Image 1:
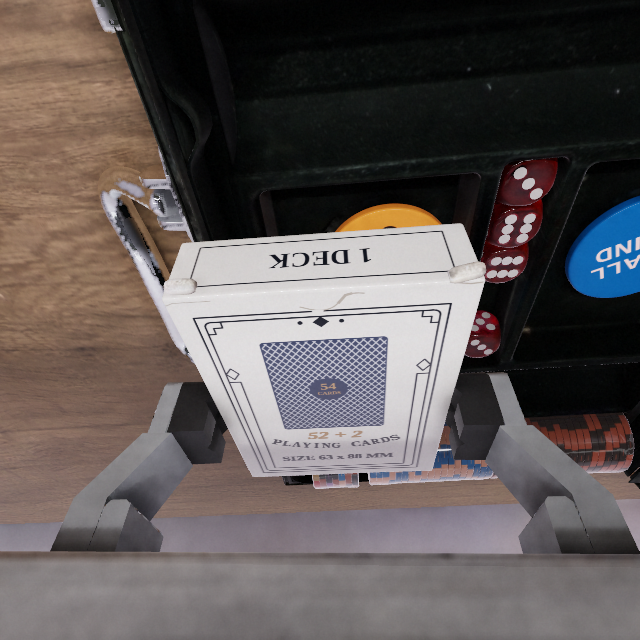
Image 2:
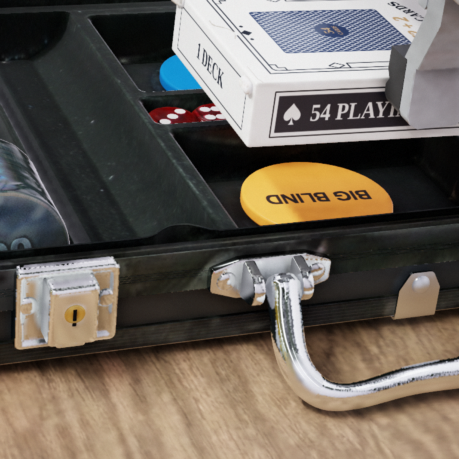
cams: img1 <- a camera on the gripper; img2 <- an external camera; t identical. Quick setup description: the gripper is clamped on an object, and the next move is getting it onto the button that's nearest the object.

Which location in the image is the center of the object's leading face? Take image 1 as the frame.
[331, 353]

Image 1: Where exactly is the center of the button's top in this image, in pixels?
[387, 264]

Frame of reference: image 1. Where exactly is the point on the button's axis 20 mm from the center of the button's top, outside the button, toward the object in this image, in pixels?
[394, 299]

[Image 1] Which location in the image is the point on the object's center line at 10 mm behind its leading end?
[332, 381]

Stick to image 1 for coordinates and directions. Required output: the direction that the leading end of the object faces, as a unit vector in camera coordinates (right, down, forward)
[0.00, -0.74, 0.68]

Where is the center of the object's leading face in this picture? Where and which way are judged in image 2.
[351, 89]

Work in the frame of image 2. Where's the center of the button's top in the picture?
[317, 195]

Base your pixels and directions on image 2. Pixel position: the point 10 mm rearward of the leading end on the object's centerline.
[357, 58]

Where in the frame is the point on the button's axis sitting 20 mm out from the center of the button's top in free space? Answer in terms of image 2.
[325, 139]

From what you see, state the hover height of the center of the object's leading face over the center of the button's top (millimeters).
47.6 mm

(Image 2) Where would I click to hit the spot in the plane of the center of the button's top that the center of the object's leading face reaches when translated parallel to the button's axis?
[330, 233]

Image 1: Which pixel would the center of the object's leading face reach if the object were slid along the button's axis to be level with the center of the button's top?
[327, 257]

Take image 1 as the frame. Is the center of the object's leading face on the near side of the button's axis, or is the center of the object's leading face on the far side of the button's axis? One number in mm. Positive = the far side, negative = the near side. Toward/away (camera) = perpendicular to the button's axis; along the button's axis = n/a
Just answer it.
-7.4

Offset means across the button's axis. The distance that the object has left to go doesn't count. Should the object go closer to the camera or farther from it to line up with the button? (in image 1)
Farther

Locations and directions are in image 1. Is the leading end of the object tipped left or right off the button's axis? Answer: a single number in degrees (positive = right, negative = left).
1

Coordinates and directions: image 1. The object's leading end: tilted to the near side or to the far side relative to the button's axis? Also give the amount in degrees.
near side, 1°

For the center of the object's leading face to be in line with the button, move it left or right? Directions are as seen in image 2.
left
